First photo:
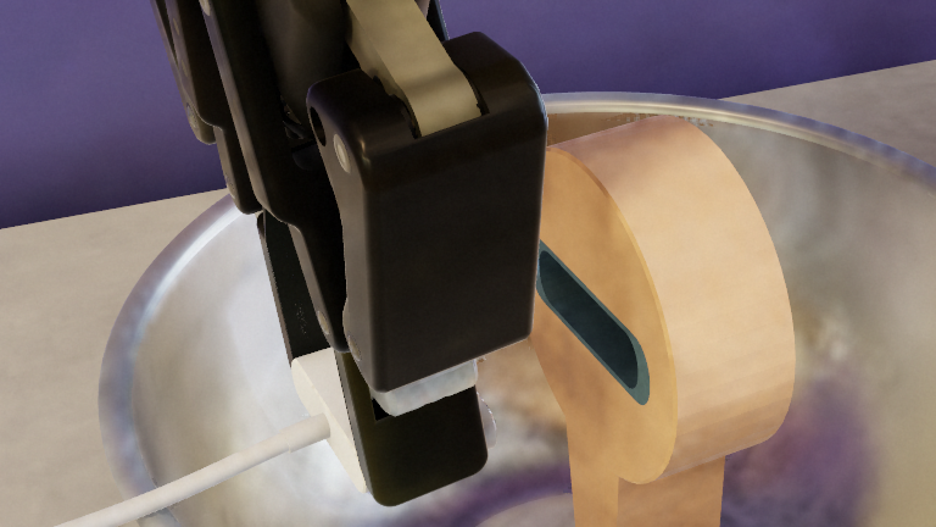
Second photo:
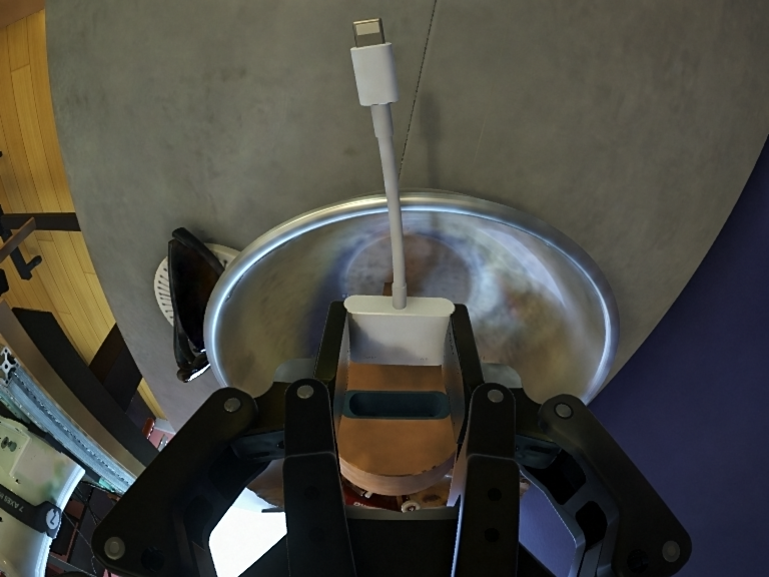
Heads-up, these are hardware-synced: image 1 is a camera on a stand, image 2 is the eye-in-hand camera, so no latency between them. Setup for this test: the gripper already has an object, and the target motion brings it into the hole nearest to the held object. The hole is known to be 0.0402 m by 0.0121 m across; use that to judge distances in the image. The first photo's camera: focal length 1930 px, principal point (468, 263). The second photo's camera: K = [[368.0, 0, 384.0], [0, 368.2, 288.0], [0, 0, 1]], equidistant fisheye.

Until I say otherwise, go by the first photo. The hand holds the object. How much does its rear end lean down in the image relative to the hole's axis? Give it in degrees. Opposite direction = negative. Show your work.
Leading end at (458, 379)
50 mm back along its center line: (205, 454)
If it were straight, that would be at (207, 461)
The difference has a component of 7.1 px up in the image
At about 5.56 px/mm, that's 7.1 / 5.56 = 1.3 mm
Its rear end leans asin(1.3 / 50) = 1° that way, so its leading end points down in the image
So: -1
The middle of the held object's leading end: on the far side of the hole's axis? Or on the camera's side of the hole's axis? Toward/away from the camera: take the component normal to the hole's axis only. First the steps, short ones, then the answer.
The first photo: leading end at (458, 379), hole at (586, 317)
The second photo: leading end at (396, 357), hole at (395, 404)
Let g be the gap along the axis, d the offset away from the first photo's camera, and s the offset downward in the first photo
s ≈ 3.9 mm
In the first photo it looks 26.5 mm out along the axis: 0.93 g + 0.38 d = 26.5
In the second photo it looks -0.2 mm across the axis (right is positive): 0.77 d - 0.64 s = -0.2
Solving: g = 27.3 mm, d = 3.0 mm
So: far side
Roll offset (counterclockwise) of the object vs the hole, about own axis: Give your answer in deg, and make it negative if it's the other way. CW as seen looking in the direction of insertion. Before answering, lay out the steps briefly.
Across its leading end, its midline runs from (458, 360) to (459, 399)
Matched to the hole, that would run from (457, 360) to (459, 399)
So it's rolled about 1° clockwise
So: -1
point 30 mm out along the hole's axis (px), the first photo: (444, 362)
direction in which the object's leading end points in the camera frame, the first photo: [0.91, -0.25, 0.33]
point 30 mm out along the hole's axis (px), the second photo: (396, 362)
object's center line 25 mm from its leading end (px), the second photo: (399, 311)
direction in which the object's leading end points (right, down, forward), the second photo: [-0.01, 0.75, 0.66]
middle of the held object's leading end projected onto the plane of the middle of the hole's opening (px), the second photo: (395, 395)
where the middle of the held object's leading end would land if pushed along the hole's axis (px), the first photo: (587, 338)
